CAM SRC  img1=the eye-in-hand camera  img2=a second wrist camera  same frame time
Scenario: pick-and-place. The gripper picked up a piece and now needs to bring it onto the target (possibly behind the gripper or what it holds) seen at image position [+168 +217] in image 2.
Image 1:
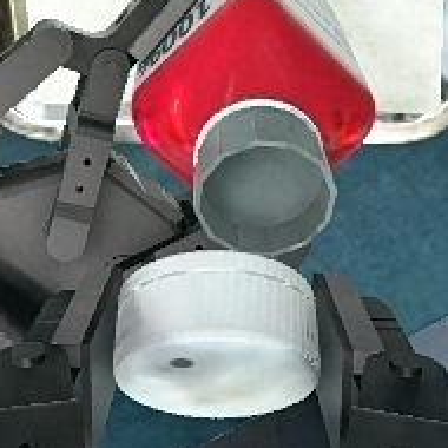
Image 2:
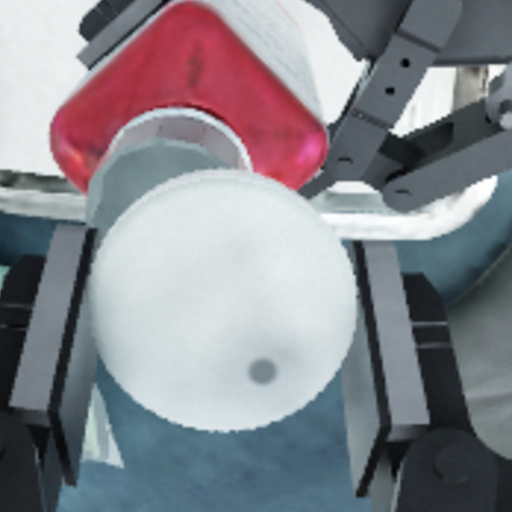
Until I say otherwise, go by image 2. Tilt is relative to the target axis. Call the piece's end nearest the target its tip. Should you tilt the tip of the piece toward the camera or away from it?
toward

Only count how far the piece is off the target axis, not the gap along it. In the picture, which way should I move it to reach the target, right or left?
left

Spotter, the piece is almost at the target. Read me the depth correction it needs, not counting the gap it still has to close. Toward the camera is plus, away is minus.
-3.8 mm

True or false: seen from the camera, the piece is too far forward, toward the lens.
True

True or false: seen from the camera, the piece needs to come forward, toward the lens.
False
